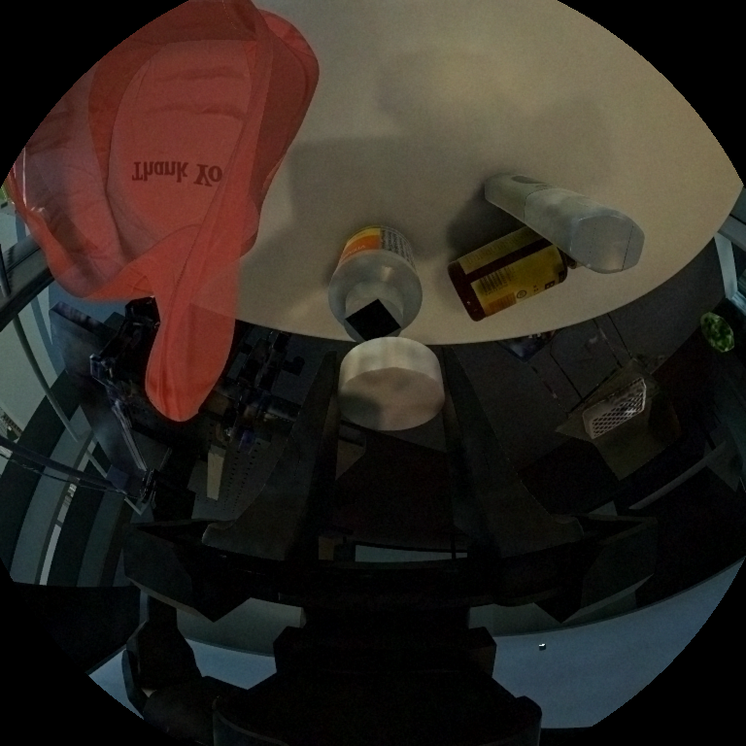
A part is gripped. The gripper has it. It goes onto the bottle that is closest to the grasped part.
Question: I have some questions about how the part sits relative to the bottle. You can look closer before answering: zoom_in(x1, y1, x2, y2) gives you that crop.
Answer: zoom_in(280, 250, 470, 440)
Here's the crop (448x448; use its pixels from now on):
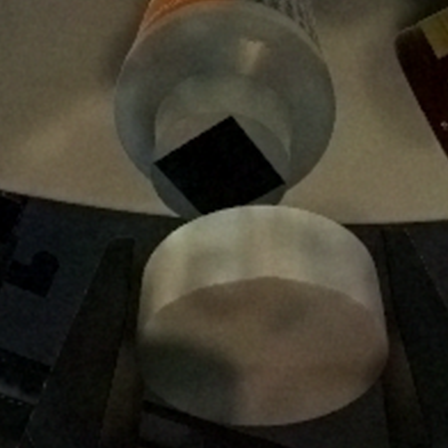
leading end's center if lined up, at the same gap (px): (210, 311)
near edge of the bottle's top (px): (220, 110)
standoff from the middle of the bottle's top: 43 mm
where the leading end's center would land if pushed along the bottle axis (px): (258, 156)
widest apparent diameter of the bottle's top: 141 px
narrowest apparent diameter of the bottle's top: 115 px
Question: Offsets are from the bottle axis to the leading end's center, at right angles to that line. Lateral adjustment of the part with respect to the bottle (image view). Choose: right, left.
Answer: Left
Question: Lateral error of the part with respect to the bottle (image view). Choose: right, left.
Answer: Right
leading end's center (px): (260, 293)
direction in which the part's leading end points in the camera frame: [0.02, -0.75, 0.66]
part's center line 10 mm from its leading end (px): (261, 341)
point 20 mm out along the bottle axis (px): (216, 229)
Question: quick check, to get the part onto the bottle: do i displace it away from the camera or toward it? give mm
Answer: away from the camera, 5 mm
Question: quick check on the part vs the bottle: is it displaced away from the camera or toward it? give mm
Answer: toward the camera, 5 mm
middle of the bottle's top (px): (220, 172)
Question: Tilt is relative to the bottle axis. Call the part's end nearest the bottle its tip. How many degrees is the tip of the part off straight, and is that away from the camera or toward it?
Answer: 5°, toward the camera
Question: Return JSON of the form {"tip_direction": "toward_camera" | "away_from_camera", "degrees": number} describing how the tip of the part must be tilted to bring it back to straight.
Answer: {"tip_direction": "away_from_camera", "degrees": 5}
